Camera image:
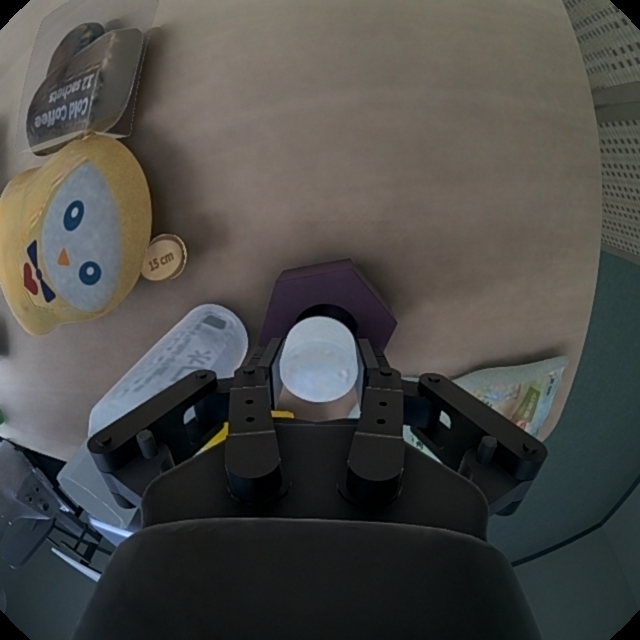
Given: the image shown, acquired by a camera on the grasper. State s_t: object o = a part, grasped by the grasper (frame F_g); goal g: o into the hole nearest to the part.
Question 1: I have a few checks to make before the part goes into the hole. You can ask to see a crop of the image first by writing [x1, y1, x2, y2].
[260, 260, 410, 410]
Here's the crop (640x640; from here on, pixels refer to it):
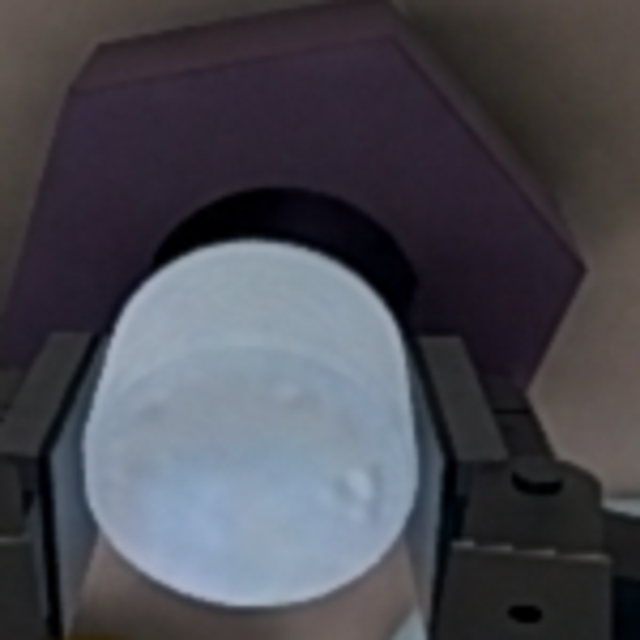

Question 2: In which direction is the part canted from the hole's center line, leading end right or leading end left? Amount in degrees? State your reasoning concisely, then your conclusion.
Leading end at (257, 371)
20 mm back along its center line: (249, 461)
If it were straight, that would be at (248, 458)
The difference has a component of 1.1 px right
At about 8.87 px/mm, that's 1.1 / 8.87 = 0.1 mm
Its back end leans asin(0.1 / 20) = 0° that way
So: 0 degrees

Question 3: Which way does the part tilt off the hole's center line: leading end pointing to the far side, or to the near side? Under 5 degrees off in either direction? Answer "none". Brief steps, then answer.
Leading end at (257, 371)
20 mm back along its center line: (249, 461)
If it were straight, that would be at (248, 458)
The difference has a component of 2.6 px to the far side
At about 7.33 px/mm, that's 2.6 / 7.33 = 0.4 mm
Its back end leans asin(0.4 / 20) = 1° that way, so its leading end points to the near side
So: none

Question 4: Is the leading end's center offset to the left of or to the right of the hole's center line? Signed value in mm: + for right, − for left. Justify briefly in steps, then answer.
Leading end at (257, 371), hole at (280, 320)
Gap along the axis ≈ 12.1 mm
Pushed straight in, it lands at (262, 327)
Its miss has a component of 17.9 px left
Scale that way ≈ 7.43 px/mm
Offset = 17.9 / 7.43 = 2.4 mm
So: -2.4

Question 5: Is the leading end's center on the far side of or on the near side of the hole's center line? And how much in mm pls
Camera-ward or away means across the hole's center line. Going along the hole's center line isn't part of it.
far side, 1.2 mm
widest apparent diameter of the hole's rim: 285 px
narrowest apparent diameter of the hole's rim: 254 px
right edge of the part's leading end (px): (405, 383)
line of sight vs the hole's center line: 27 degrees
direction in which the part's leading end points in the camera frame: [0.05, -0.43, 0.90]
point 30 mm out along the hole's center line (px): (271, 441)
